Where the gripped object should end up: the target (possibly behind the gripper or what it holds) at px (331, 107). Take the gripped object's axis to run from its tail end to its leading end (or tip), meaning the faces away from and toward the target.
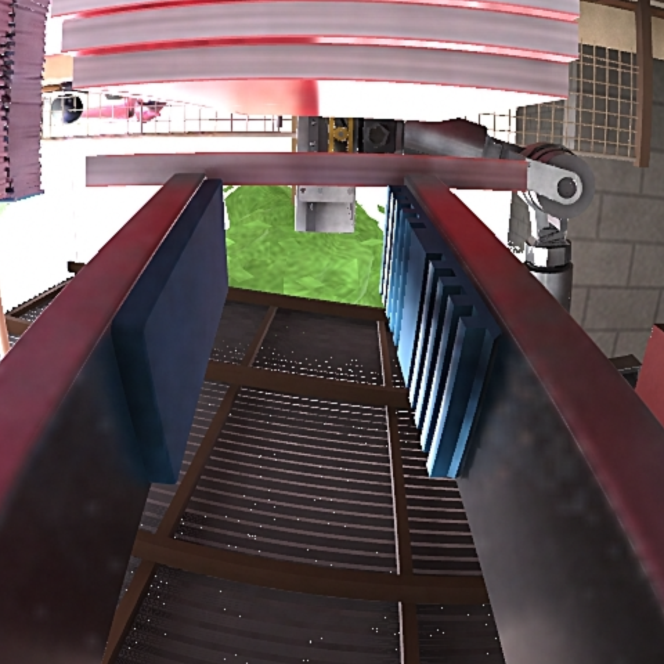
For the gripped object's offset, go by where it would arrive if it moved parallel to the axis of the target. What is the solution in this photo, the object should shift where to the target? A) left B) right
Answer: B
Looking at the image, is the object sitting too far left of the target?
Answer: Yes
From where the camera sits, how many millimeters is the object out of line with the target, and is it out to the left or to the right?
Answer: 7.5 mm, to the left
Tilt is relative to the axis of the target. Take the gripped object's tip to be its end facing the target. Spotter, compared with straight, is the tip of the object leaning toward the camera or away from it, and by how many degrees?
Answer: Away from the camera, 4°
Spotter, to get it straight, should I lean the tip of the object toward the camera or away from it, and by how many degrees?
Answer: Toward the camera, 4°
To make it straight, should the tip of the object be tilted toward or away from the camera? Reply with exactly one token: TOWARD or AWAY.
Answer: TOWARD
